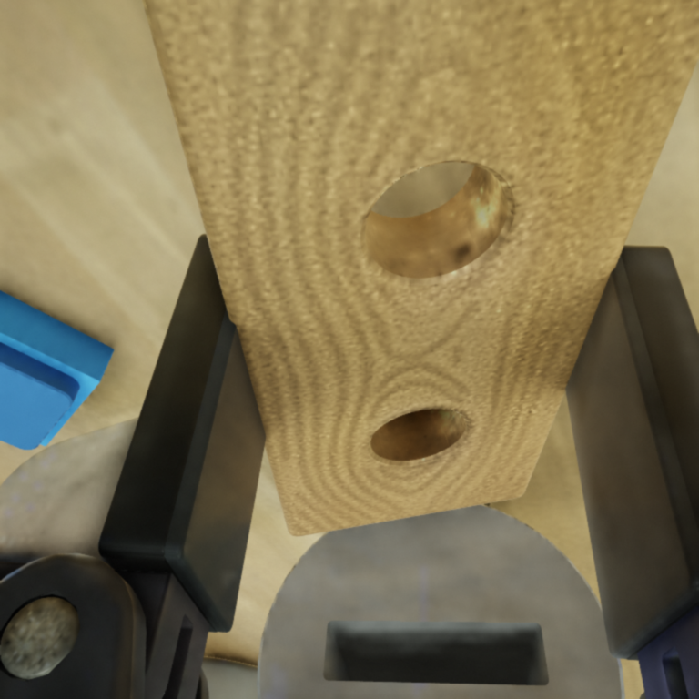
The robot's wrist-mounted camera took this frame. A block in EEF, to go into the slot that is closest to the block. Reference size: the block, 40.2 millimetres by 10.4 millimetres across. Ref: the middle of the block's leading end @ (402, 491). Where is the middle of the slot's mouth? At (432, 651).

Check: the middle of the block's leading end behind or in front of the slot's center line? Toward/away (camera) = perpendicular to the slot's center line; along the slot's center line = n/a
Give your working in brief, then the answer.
Leading end at (402, 491), slot at (432, 651)
Gap along the axis ≈ 30.2 mm
Pushed straight in, it lands at (412, 571)
Its miss has a component of 81.4 px away from the viewer
Scale that way ≈ 5.1 px/mm
Offset = 81.4 / 5.1 = 16.0 mm
Final answer: behind
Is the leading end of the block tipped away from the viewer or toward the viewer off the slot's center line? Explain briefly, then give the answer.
If it were straight, the block would be seen about 32° from end-on
It's seen about 26° from end-on
Its tail end leans 32 - 26 = 6° toward the viewer, so its leading end points away from the viewer
Final answer: away
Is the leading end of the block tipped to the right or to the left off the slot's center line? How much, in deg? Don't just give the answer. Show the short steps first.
Leading end at (402, 491)
50 mm back along its center line: (415, 286)
If it were straight, that would be at (372, 258)
The difference has a component of 39.0 px to the right
At about 8.84 px/mm, that's 39.0 / 8.84 = 4.4 mm
Its tail end leans asin(4.4 / 50) = 5° that way, so its leading end points to the left
Final answer: 5 deg left
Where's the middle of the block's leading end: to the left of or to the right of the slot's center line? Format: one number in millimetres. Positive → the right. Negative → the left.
-2.2
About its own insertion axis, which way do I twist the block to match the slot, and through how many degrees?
Clockwise, through 13 degrees.
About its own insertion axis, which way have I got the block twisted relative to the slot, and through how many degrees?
Counterclockwise, through 13 degrees.
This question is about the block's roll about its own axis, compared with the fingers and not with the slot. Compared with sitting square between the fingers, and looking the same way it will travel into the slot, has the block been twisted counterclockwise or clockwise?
counterclockwise
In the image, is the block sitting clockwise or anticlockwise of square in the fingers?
anticlockwise
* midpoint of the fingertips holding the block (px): (423, 292)
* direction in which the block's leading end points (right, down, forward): [0.04, 0.63, 0.78]
